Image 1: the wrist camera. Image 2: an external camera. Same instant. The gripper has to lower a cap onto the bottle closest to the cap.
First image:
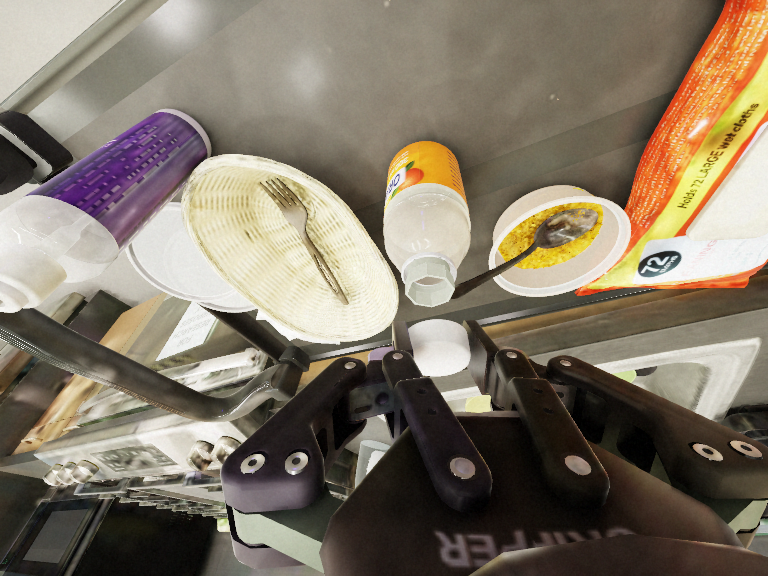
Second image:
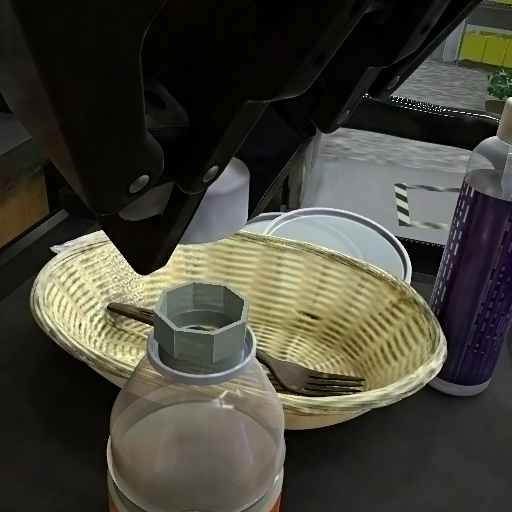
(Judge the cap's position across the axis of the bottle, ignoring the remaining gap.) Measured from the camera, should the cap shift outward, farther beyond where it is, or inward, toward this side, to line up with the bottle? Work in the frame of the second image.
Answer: Inward
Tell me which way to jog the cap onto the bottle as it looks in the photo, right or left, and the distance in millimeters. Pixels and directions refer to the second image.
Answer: Right, 5.1 millimeters
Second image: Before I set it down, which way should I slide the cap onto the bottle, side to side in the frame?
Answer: Right
